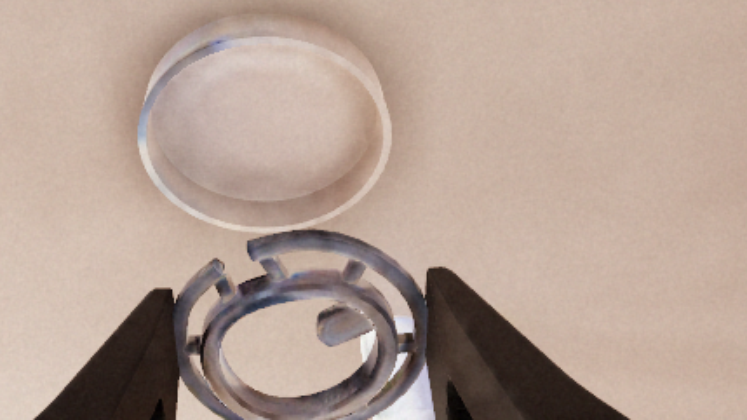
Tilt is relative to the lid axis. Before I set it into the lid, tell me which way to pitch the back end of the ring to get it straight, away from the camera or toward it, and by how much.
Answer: Away from the camera by 7.8°
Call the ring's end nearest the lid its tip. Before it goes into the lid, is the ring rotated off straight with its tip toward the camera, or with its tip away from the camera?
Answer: It's rotated with its tip away from the camera.
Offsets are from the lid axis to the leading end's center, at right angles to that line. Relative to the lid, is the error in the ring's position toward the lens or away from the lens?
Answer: Away from the lens
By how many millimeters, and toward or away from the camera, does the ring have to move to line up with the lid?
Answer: 5.2 mm toward the camera.
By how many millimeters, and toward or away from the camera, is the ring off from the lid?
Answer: 5.2 mm away from the camera.
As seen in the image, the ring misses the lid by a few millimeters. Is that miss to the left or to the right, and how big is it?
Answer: To the right, 4.1 mm
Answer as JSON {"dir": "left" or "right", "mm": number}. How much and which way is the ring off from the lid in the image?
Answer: {"dir": "right", "mm": 4.1}
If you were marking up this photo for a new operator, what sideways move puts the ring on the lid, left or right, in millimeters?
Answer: Left, 4.1 mm
